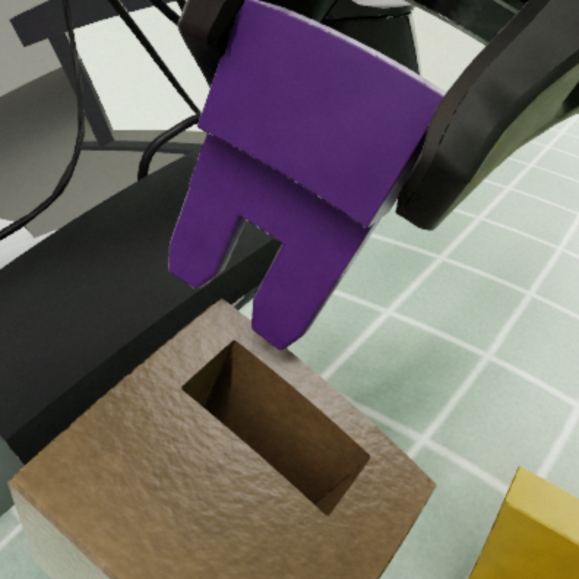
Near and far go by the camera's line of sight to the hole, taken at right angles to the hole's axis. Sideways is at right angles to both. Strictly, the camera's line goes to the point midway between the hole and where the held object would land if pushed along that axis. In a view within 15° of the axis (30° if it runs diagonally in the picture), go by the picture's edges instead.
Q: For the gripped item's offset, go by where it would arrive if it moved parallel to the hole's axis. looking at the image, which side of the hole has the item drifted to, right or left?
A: left

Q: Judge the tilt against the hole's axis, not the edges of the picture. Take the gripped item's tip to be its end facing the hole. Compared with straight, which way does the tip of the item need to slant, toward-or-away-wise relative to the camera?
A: Away from the camera

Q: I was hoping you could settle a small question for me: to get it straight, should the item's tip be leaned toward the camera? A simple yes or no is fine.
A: No

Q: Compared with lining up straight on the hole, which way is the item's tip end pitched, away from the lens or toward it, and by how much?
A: Toward the lens, 12°

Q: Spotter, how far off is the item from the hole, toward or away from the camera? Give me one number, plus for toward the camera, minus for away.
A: -14 mm

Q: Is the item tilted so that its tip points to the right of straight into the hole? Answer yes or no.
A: no

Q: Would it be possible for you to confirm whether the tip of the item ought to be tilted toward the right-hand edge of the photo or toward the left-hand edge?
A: It ought to be tilted toward the right-hand edge.
